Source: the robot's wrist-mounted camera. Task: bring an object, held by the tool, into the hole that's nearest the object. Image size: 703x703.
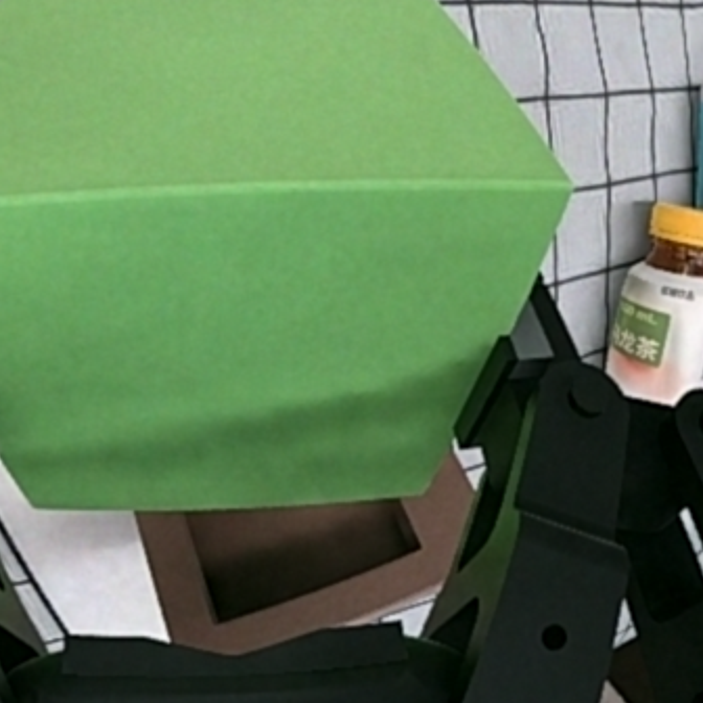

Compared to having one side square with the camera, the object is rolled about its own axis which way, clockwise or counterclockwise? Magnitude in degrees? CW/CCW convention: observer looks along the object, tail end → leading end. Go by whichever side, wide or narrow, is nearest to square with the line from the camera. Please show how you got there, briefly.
Across its leading end, its midline runs from x=54, y=358 to x=390, y=343
Square to the camera, that would run from x=54, y=358 to x=390, y=343
So it's rolled about 0°
=> 0°
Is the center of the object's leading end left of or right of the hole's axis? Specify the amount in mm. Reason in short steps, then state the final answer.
Leading end at x=222, y=352, hole at x=283, y=494
Gap along the axis ≈ 105.9 mm
Pushed straight in, it lands at x=262, y=508
Its miss has a component of 23.5 px left
Scale that way ≈ 2.82 px/mm
Offset = 23.5 / 2.82 = 8.3 mm
=> 8.3 mm left
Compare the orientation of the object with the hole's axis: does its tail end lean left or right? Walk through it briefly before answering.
Leading end at x=222, y=352
50 mm back along its center line: x=213, y=151
If it were straight, that would be at x=176, y=171
The difference has a component of 39.9 px right
At about 6.73 px/mm, that's 39.9 / 6.73 = 5.9 mm
Its tail end leans asin(5.9 / 50) = 7° that way, so its leading end points left
=> Right
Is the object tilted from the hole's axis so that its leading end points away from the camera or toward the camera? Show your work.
If it were straight, the object would be seen about 33° from end-on
It's seen about 37° from end-on
Its tail end leans 37 - 33 = 4° away from the camera, so its leading end points toward the camera
=> Toward
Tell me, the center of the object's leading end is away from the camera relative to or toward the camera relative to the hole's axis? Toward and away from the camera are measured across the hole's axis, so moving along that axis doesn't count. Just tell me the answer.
Toward
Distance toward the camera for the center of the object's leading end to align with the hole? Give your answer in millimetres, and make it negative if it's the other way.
-3.7
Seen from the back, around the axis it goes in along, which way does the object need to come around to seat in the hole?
Counterclockwise
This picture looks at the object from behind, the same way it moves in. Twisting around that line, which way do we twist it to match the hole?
Counterclockwise.
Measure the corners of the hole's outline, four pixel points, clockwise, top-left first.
x=157, y=438, x=342, y=375, x=423, y=548, x=213, y=626
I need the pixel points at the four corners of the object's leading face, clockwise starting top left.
x=74, y=243, x=360, y=232, x=425, y=495, x=32, y=512
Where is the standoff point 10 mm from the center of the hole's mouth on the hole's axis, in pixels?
x=282, y=484
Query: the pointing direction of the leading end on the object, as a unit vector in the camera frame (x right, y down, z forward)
[0.01, 0.68, 0.74]
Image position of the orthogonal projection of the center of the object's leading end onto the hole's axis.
x=258, y=330
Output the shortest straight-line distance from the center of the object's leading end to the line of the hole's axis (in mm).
9.1
